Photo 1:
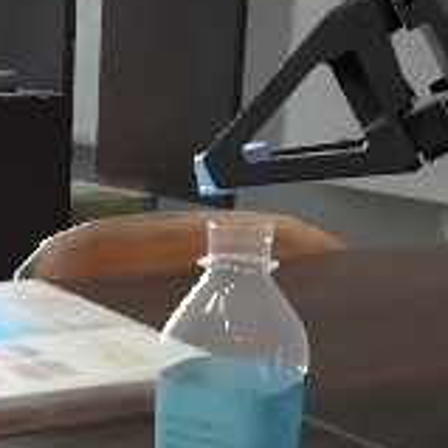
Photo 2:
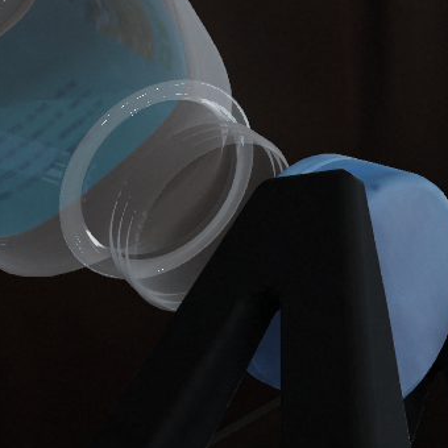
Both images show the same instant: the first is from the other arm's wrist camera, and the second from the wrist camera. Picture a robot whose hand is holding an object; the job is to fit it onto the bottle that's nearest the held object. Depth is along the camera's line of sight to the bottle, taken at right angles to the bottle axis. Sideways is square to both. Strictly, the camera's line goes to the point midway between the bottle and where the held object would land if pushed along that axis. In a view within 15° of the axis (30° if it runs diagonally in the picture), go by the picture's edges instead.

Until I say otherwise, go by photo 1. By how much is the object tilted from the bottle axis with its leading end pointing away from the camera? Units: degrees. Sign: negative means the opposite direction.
-1

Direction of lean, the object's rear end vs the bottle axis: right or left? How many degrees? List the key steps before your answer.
Leading end at (237, 187)
10 mm back along its center line: (233, 163)
If it were straight, that would be at (239, 163)
The difference has a component of 5.6 px left
At about 2.5 px/mm, that's 5.6 / 2.5 = 2.2 mm
Its rear end leans asin(2.2 / 10) = 13° that way, so its leading end points right
Answer: left, 13°

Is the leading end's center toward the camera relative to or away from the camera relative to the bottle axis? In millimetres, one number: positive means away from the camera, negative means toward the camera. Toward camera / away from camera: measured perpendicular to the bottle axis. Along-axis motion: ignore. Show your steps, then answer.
Photo 1: leading end at (237, 187), bottle at (240, 223)
Photo 2: leading end at (309, 265), bottle at (218, 225)
Let g be the gap along the axis, d the offset away from photo 1's camera, and s the offset to the right in photo 1
s ≈ -2.1 mm
In photo 1 it looks 14.5 mm out along the axis: 0.99 g + 0.16 d = 14.5
In photo 2 it looks 13.1 mm out along the axis: 0.68 g + 0.71 d + 0.17 s = 13.1
Solving: g = 13.7 mm, d = 5.8 mm
Answer: 5.8
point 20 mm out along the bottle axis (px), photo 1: (244, 174)
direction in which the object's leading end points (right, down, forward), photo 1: [0.21, 0.96, 0.20]
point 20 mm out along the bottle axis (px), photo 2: (300, 292)
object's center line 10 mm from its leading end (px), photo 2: (362, 284)
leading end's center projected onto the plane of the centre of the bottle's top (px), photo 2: (254, 222)
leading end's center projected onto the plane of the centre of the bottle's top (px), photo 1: (235, 220)

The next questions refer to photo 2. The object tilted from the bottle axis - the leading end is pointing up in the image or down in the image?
down

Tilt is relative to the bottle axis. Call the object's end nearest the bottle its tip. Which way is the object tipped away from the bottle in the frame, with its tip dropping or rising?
dropping
